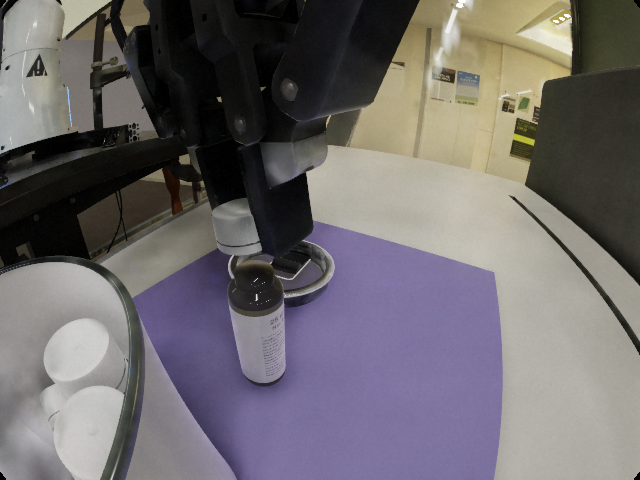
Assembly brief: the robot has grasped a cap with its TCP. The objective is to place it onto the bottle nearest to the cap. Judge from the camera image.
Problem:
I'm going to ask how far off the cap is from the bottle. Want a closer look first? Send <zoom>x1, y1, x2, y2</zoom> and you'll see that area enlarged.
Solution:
<zoom>180, 190, 310, 320</zoom>
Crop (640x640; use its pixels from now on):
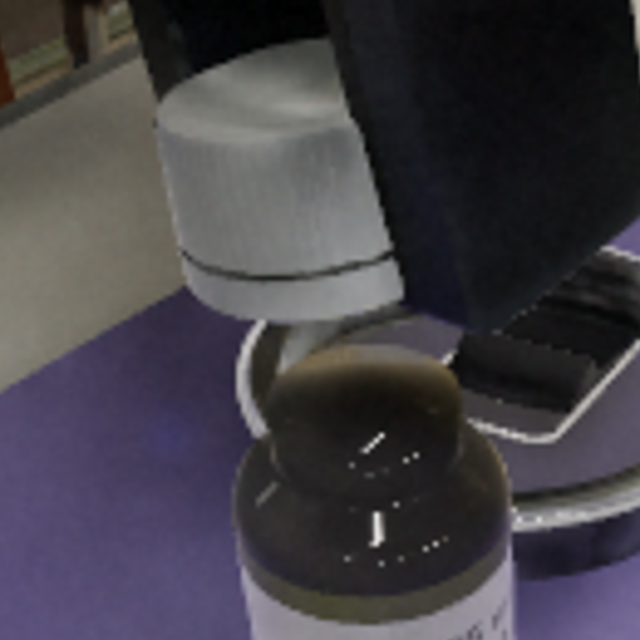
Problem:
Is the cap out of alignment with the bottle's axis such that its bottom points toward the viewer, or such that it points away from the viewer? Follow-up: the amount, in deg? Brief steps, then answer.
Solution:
If it were straight, the cap would be seen about 62° from end-on
It's seen about 65° from end-on
Its top leans 65 - 62 = 3° away from the viewer, so its bottom points toward the viewer
=> 3 deg toward
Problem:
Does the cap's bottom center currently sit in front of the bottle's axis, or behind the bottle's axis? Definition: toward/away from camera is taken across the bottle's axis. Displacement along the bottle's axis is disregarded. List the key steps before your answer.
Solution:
Bottom at [329, 251], bottle at [363, 395]
Gap along the axis ≈ 14.7 mm
Pushed straight on, it lands at [342, 415]
Its miss has a component of 18.2 px toward the viewer
Scale that way ≈ 7.02 px/mm
Offset = 18.2 / 7.02 = 2.6 mm
=> in front
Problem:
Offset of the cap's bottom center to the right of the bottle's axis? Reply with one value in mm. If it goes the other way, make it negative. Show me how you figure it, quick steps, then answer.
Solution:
Bottom at [329, 251], bottle at [363, 395]
Gap along the axis ≈ 14.7 mm
Pushed straight on, it lands at [342, 415]
Its miss has a component of 22.7 px to the left
Scale that way ≈ 12.33 px/mm
Offset = 22.7 / 12.33 = 1.8 mm
=> -1.8
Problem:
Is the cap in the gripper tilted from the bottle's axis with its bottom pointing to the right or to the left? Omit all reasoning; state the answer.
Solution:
right
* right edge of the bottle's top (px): [461, 388]
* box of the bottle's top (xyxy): [267, 344, 460, 454]
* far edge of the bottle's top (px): [358, 343]
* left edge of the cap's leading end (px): [188, 275]
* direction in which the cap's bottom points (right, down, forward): [0.05, 0.89, 0.45]
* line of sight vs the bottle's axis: 56 deg
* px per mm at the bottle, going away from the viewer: 6.9
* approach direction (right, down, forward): [-0.07, 0.89, 0.46]
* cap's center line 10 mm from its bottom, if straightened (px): [322, 126]
